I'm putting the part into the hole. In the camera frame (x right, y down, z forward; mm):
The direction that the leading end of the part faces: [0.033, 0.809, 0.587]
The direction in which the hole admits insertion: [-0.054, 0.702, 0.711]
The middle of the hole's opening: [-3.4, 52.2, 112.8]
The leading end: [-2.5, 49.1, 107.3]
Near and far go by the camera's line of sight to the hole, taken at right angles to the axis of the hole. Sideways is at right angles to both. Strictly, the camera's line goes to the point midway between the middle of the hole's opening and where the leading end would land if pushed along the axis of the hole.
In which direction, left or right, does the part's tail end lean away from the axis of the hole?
Left
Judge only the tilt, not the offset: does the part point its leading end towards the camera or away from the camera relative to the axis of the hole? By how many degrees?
9° towards
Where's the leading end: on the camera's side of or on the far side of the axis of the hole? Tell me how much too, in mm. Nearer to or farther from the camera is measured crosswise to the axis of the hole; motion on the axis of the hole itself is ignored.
2 mm to the camera's side
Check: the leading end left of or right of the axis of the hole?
Right
